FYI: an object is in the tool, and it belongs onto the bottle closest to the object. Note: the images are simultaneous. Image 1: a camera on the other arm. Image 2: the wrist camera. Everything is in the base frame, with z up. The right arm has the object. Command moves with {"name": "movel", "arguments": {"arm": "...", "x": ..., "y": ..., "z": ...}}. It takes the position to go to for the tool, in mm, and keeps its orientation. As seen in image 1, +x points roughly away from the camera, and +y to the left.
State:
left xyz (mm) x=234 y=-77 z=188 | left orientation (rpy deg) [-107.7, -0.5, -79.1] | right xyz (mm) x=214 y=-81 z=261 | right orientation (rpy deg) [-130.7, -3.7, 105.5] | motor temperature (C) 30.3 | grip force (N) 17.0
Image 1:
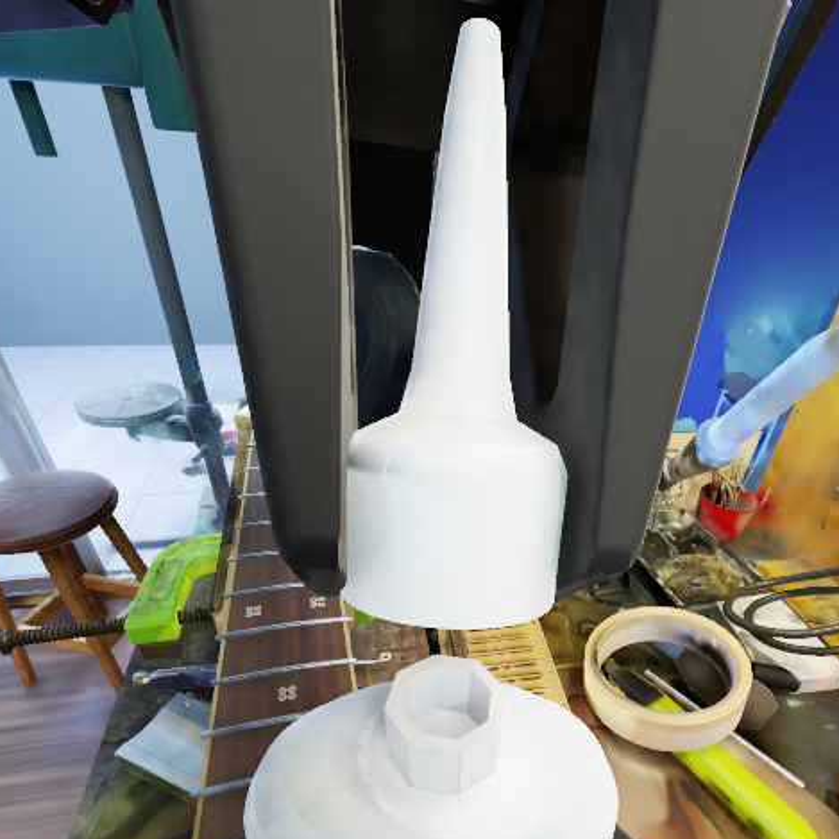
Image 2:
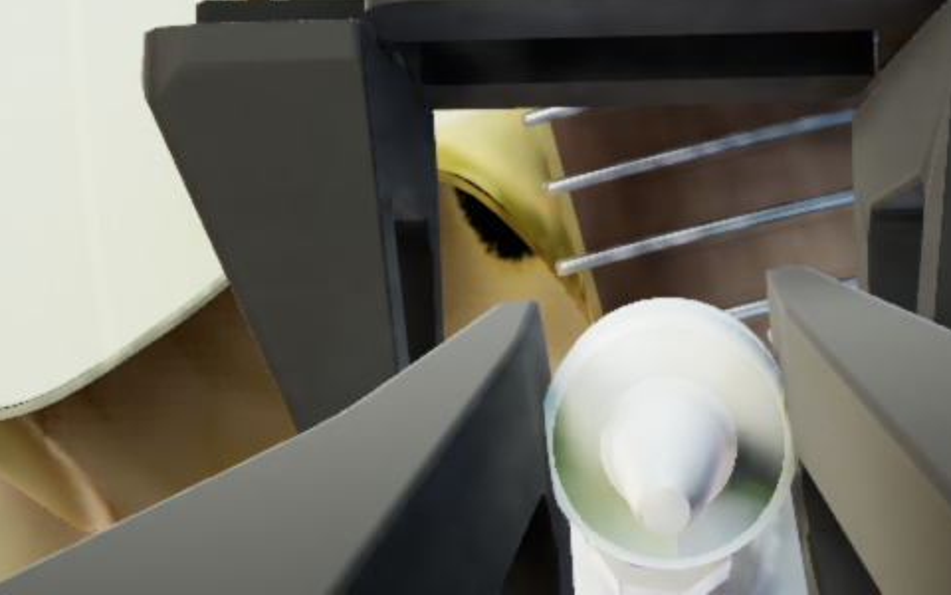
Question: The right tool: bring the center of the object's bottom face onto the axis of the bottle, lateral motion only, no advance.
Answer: {"name": "movel", "arguments": {"arm": "right", "x": 216, "y": -81, "z": 261}}
